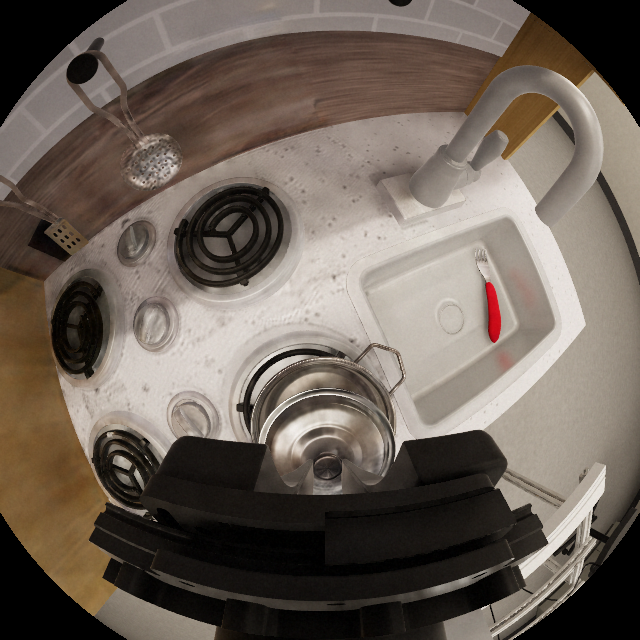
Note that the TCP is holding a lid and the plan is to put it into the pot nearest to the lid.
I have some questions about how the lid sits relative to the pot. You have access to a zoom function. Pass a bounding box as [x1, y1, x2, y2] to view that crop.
[190, 270, 510, 590]
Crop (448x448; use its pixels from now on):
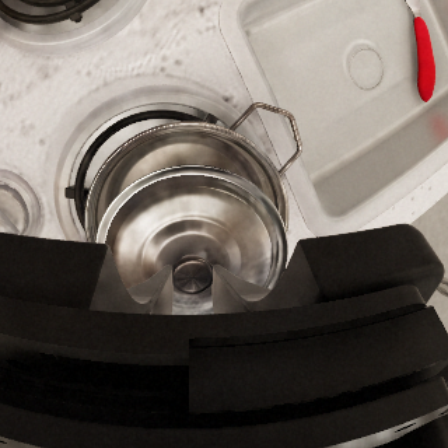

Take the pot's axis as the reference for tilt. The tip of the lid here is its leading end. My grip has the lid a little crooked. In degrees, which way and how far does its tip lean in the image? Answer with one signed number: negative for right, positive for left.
-4°

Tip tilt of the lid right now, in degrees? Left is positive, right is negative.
-4°

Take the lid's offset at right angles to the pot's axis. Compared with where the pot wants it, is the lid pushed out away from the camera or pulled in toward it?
Pushed out

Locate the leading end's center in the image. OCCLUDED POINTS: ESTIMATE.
(191, 257)

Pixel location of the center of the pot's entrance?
(188, 225)

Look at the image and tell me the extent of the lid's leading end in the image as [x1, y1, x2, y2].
[96, 164, 287, 334]

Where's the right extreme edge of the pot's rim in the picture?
(284, 200)

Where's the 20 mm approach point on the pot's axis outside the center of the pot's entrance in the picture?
(192, 239)

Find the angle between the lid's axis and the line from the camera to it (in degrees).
23°

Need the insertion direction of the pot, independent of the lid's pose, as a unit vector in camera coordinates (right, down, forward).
[-0.06, 0.12, 0.99]

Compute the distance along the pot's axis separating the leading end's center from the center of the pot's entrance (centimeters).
0.58 cm

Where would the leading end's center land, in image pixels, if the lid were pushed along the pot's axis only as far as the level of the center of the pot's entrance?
(190, 253)

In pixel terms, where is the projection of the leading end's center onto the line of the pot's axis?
(189, 228)

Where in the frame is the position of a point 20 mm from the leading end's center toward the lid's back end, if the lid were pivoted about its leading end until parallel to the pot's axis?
(195, 275)
